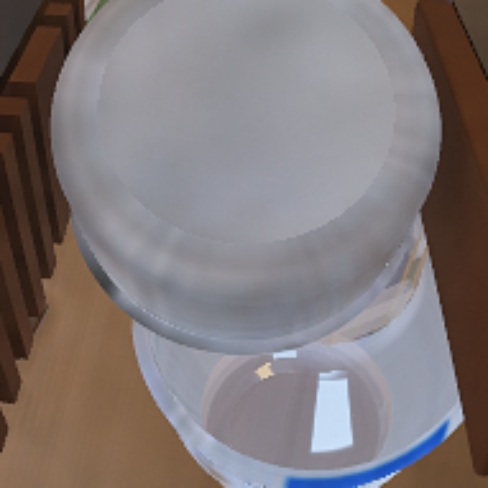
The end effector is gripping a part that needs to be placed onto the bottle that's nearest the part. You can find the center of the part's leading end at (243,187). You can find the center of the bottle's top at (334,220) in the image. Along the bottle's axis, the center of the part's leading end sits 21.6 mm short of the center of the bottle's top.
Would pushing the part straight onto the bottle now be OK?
Not yet. Tilt the part's top 3° left and 4° farther from the camera, pivoting on its leading end. Shift the part 9.3 mm right and 6.4 mm farther from the camera. Then slide it straight on.
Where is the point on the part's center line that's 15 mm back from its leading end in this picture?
(246,112)
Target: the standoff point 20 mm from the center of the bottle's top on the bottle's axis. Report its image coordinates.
(348,138)
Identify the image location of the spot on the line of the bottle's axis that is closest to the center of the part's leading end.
(350,129)
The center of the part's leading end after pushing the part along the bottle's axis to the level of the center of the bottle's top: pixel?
(249,267)
